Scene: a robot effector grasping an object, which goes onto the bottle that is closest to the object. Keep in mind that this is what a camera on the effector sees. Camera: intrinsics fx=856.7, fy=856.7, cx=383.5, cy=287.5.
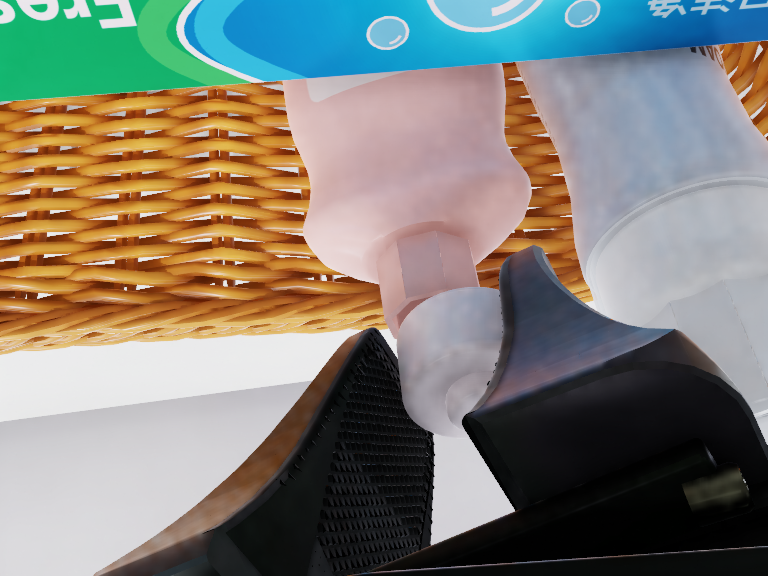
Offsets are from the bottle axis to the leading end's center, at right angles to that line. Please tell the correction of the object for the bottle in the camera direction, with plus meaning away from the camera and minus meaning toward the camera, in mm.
+6.3 mm
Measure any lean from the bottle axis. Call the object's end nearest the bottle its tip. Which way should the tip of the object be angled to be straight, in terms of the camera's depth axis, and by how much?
Toward the camera, 13°
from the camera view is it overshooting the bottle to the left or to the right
to the right
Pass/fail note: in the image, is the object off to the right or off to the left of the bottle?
Off to the right
